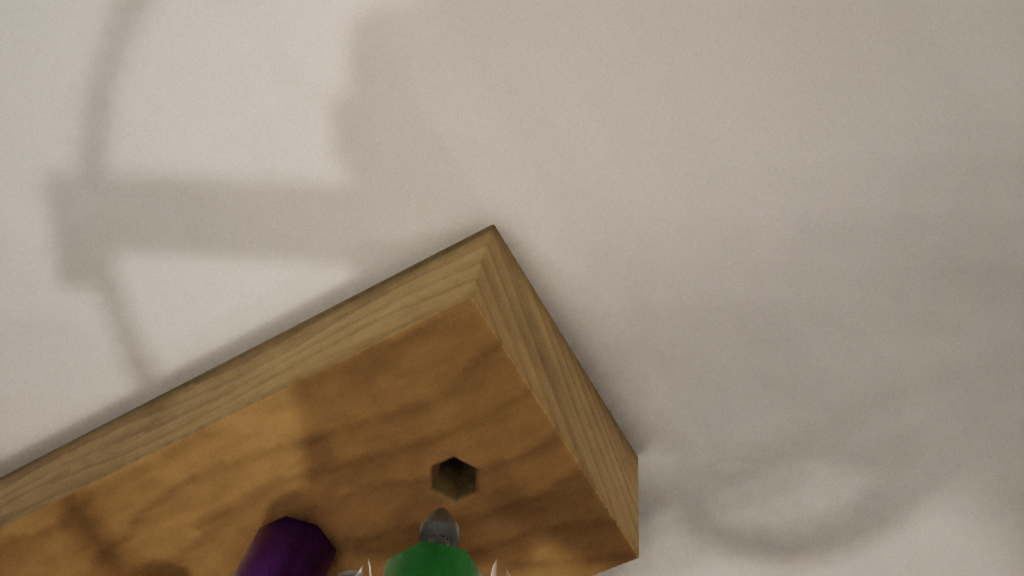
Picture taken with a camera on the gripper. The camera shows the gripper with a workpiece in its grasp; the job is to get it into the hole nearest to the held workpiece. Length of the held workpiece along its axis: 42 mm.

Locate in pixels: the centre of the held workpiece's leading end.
[441, 513]

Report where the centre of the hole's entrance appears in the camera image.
[454, 479]

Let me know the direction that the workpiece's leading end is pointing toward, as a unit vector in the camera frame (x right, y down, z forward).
[0.00, -0.30, 0.95]

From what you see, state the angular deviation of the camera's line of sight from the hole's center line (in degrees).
36°

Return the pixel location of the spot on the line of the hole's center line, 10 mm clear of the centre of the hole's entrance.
[441, 527]

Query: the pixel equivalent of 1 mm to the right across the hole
7.6

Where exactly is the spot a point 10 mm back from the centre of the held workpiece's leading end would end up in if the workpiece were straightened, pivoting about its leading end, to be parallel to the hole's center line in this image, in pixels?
[427, 567]

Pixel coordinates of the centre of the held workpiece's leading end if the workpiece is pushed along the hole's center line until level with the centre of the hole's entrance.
[455, 461]

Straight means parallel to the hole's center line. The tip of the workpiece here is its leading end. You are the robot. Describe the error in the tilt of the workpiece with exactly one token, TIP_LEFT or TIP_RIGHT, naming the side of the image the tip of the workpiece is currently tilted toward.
TIP_LEFT

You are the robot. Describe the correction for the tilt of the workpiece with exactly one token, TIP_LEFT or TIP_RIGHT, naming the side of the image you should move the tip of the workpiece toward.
TIP_RIGHT

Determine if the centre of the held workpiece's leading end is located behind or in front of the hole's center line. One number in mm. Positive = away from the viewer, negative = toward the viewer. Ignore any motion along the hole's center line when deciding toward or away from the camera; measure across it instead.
-2.9

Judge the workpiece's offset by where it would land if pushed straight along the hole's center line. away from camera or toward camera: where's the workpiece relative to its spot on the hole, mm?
toward camera, 2.9 mm

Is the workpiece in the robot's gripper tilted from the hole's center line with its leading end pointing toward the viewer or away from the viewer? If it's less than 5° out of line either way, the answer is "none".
away

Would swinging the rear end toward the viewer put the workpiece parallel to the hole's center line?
no
